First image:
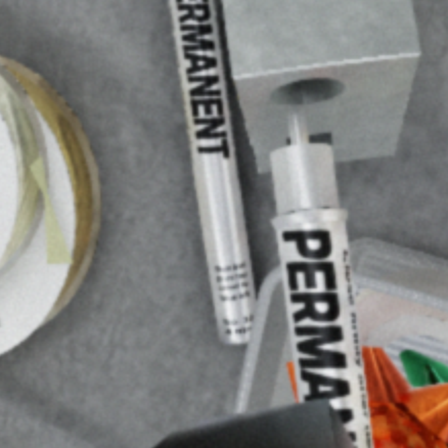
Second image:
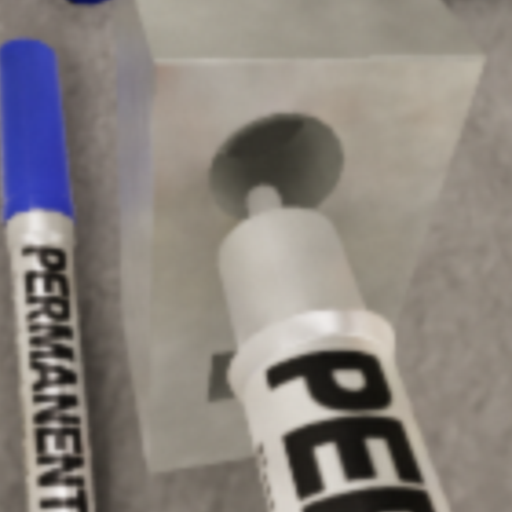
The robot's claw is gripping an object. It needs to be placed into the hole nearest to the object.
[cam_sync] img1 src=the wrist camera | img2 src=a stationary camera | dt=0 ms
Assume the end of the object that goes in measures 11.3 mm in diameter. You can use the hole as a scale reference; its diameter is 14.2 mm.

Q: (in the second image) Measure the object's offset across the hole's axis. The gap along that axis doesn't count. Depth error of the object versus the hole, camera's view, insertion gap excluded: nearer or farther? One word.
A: nearer

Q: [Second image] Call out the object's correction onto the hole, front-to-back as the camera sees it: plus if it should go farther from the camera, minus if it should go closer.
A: +1.2 mm

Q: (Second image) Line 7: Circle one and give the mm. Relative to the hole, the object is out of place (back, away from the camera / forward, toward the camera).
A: Forward, toward the camera, 1.2 mm

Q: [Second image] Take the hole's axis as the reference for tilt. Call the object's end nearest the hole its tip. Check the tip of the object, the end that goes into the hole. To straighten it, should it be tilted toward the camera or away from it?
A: Away from it

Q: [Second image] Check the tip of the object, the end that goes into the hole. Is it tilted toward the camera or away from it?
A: Toward the camera

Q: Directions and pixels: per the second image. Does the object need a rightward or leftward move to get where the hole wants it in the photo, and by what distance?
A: Rightward, 2.3 mm

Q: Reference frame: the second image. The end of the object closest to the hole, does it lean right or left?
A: It leans right.
